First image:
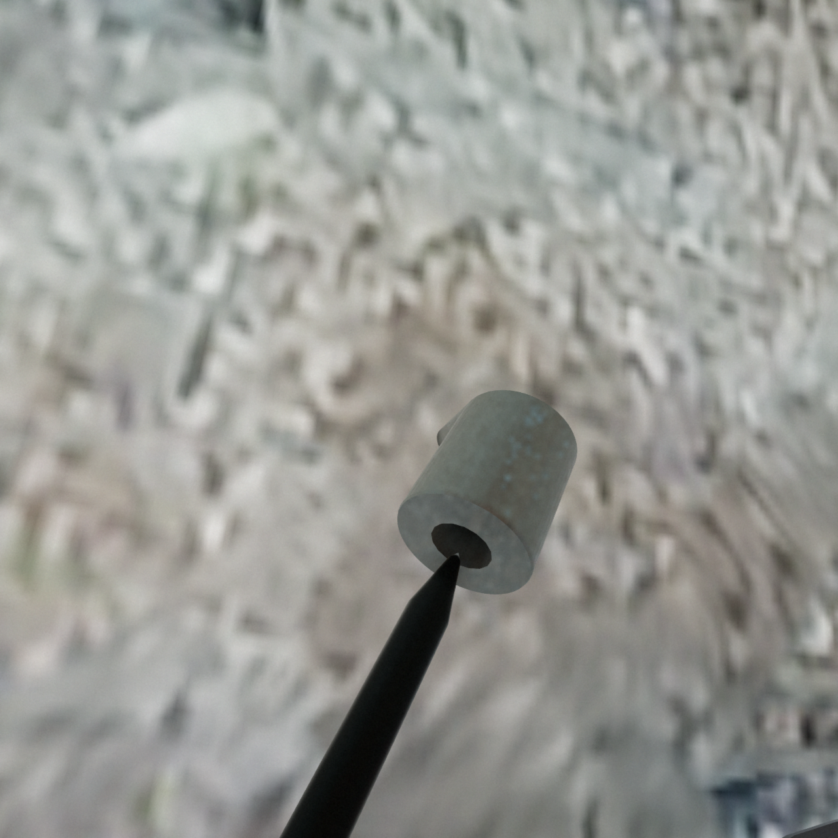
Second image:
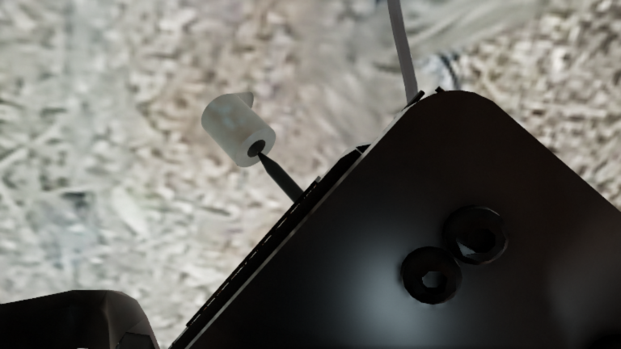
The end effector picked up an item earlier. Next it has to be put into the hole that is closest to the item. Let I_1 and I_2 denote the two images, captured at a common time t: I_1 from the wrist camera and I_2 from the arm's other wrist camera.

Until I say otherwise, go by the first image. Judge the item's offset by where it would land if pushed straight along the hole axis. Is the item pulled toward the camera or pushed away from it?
pulled

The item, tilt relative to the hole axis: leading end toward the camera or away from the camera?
Away

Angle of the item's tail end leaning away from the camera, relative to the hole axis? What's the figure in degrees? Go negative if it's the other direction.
-3.5
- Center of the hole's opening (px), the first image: [460, 546]
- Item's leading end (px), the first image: [458, 552]
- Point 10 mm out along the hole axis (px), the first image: [438, 589]
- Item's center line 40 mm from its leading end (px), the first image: [345, 776]
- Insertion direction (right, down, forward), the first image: [0.44, -0.60, 0.67]
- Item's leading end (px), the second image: [257, 151]
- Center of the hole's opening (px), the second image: [256, 148]
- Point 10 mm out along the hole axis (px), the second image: [268, 160]
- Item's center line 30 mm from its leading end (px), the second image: [291, 189]
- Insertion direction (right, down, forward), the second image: [-0.68, -0.65, 0.33]
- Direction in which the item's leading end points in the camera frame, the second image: [-0.64, -0.66, 0.39]
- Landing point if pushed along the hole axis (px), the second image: [254, 148]
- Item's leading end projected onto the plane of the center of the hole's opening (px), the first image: [463, 542]

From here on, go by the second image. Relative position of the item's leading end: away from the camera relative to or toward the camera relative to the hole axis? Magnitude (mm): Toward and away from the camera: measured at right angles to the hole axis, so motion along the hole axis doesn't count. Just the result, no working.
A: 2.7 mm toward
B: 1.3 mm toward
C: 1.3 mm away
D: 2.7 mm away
B
